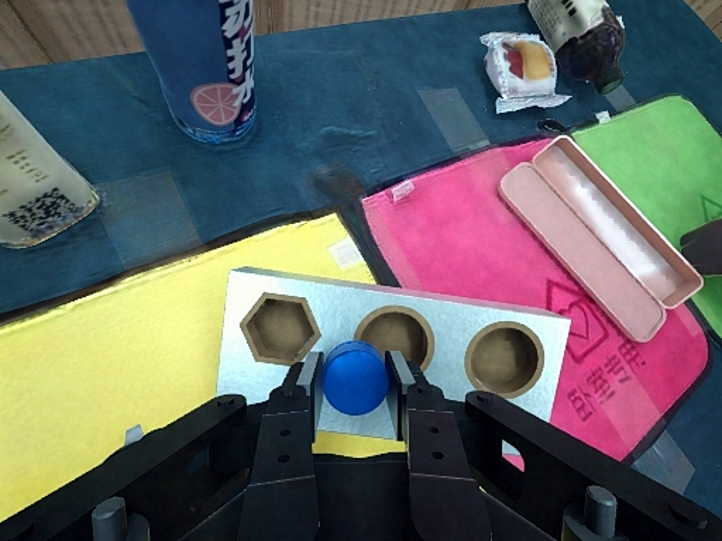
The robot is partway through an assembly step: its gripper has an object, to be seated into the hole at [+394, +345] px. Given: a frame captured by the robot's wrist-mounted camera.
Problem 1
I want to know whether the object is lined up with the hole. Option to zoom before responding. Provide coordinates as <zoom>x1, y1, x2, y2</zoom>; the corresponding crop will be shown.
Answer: <zoom>230, 220, 480, 470</zoom>
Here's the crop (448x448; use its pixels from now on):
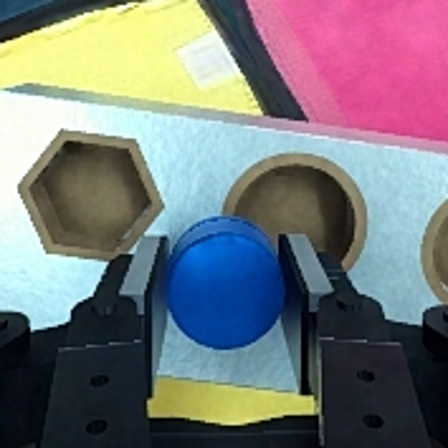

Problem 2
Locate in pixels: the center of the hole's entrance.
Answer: (294, 224)

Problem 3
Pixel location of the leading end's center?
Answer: (223, 269)

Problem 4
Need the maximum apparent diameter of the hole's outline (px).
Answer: 123

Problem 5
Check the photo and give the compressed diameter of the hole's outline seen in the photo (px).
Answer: 118

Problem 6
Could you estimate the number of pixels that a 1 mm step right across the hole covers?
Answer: 3.6

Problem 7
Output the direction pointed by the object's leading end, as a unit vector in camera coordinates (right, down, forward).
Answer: [-0.03, -0.02, 1.00]

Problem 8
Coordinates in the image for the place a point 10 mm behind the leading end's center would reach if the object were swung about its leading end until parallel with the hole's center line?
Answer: (223, 285)

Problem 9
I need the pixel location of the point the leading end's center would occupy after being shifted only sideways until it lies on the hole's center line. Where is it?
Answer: (296, 230)

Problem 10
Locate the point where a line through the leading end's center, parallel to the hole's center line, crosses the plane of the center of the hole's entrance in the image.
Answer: (223, 262)

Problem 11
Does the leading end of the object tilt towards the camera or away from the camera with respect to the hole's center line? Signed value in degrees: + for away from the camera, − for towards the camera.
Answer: 4.3

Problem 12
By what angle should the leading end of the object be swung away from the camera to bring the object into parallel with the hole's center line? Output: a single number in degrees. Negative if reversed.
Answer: -4.3

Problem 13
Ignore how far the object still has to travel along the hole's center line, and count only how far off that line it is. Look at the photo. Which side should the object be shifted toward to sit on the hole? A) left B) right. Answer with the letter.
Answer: B

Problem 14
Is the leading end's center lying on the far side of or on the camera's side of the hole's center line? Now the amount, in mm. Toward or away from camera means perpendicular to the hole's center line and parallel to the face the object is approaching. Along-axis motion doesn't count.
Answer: 7.3 mm to the far side

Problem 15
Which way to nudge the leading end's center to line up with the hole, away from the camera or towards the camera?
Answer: Towards
